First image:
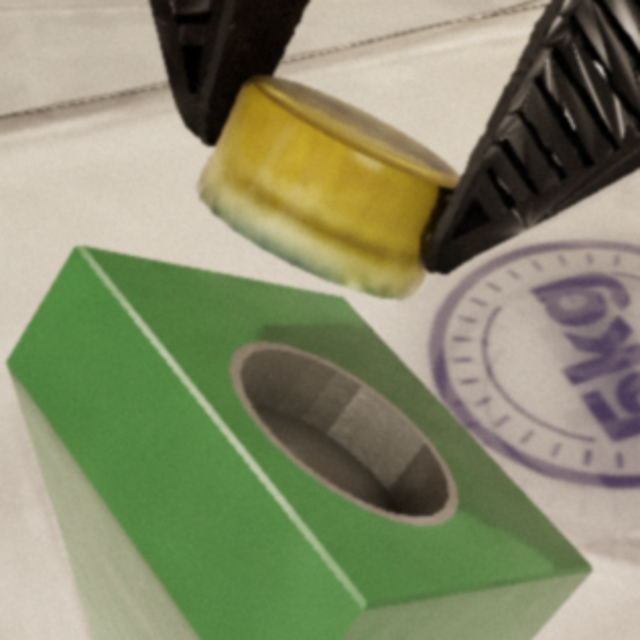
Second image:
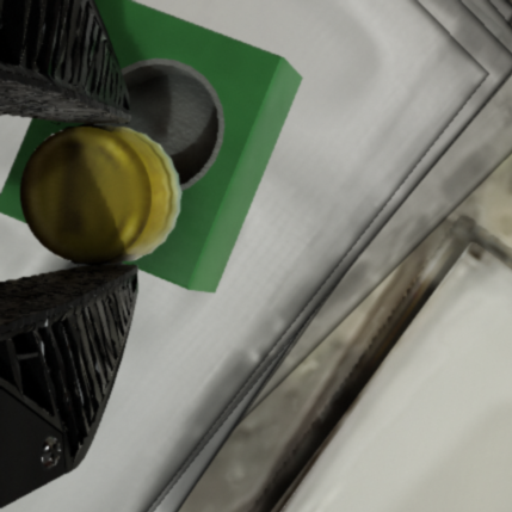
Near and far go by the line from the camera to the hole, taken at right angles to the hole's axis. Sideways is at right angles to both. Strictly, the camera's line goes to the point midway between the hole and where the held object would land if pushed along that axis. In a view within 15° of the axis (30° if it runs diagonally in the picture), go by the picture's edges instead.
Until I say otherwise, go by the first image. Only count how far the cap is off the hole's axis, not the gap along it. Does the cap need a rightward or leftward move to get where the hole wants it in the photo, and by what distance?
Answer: Rightward, 16.4 mm

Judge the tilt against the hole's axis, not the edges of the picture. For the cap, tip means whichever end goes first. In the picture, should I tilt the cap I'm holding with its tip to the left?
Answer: Yes

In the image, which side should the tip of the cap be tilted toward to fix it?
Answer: Left

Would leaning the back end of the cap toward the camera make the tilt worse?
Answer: No

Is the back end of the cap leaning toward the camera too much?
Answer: No

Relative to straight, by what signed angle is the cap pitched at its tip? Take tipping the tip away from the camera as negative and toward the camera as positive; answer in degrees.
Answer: +2°

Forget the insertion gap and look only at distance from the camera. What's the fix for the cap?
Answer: Move it toward the camera.

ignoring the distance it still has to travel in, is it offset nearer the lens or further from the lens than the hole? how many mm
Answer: further from the lens, 5.7 mm
